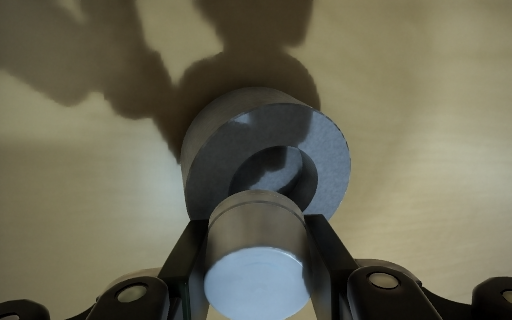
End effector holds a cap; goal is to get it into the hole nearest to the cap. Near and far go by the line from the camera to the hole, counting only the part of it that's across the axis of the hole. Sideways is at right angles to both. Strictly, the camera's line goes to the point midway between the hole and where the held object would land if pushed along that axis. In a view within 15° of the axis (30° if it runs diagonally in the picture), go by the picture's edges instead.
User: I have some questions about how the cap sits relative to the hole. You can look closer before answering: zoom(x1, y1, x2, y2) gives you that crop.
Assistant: zoom(100, 60, 330, 290)
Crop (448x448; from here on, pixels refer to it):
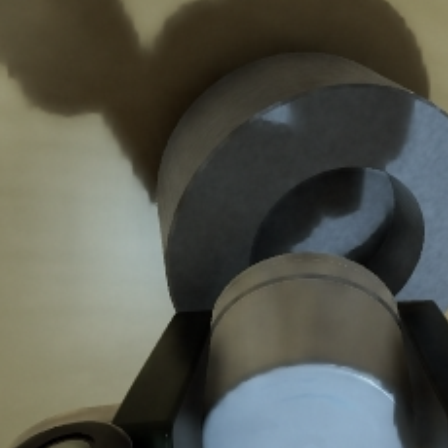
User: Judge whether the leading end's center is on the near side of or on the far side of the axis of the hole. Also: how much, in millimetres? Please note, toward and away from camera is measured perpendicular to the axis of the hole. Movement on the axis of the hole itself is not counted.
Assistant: Far side, 0.8 mm
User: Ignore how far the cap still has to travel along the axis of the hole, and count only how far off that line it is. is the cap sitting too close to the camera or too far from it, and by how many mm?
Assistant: too far from the camera, 0.8 mm
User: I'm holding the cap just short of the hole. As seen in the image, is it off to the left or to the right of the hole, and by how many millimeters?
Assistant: To the left, 12.7 mm
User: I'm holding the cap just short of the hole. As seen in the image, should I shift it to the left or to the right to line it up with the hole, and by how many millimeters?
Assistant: To the right, 12.7 mm
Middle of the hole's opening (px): [340, 253]
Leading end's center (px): [305, 332]
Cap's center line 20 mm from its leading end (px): [309, 427]
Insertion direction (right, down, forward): [-0.29, -0.41, 0.86]
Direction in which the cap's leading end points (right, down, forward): [-0.02, -0.43, 0.90]
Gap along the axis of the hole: 13.2 mm
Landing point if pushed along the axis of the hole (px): [285, 288]
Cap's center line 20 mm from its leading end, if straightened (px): [347, 421]
